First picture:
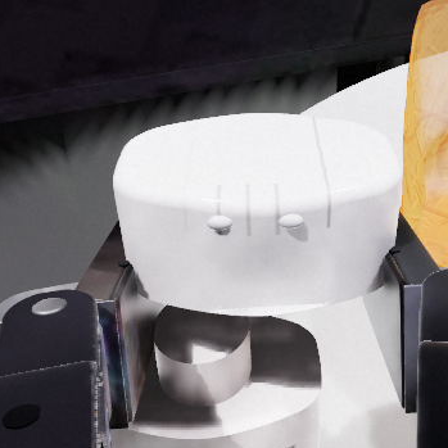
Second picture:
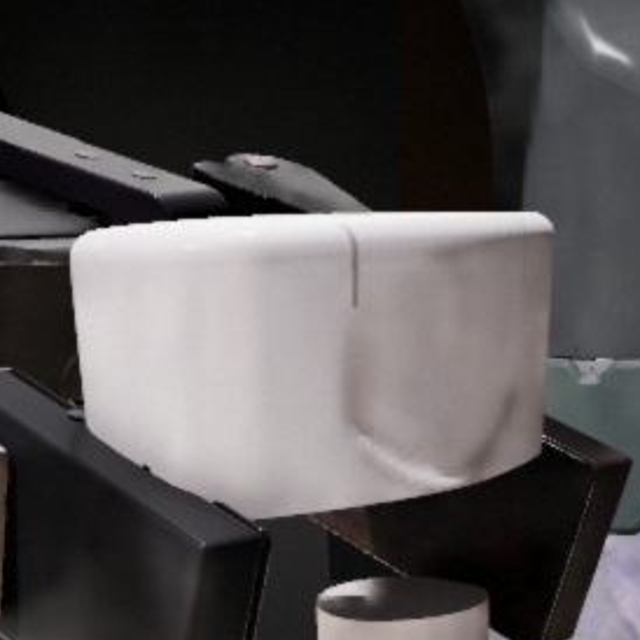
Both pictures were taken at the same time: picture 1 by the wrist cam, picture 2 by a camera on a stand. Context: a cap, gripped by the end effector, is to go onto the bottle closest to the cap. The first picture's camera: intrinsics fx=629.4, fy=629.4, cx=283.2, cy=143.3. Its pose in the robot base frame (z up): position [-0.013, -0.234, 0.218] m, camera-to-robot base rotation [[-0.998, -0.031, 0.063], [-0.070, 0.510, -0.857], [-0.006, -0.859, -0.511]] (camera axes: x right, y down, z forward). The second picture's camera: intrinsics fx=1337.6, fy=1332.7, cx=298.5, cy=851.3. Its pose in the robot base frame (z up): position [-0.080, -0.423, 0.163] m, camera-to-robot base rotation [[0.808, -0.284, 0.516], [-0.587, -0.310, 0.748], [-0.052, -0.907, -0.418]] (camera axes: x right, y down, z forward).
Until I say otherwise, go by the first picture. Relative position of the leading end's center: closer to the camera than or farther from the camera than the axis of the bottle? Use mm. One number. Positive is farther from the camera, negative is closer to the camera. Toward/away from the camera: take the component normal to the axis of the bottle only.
1.1
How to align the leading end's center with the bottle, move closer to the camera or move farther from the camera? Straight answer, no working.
closer
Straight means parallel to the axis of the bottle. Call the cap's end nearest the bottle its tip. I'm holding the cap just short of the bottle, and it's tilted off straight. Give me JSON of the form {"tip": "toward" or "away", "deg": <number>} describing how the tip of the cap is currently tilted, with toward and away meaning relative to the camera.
{"tip": "toward", "deg": 3}
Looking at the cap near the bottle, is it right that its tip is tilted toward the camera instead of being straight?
Yes
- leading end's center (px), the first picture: [261, 255]
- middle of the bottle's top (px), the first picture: [200, 325]
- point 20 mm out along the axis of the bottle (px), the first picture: [192, 241]
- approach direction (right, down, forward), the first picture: [0.01, 0.86, 0.51]
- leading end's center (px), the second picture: [328, 469]
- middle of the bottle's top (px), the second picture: [402, 596]
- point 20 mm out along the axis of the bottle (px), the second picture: [397, 396]
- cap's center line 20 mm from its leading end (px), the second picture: [324, 236]
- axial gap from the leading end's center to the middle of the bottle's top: 14.7 mm
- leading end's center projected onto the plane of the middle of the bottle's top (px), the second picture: [334, 623]
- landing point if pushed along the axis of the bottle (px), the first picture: [263, 314]
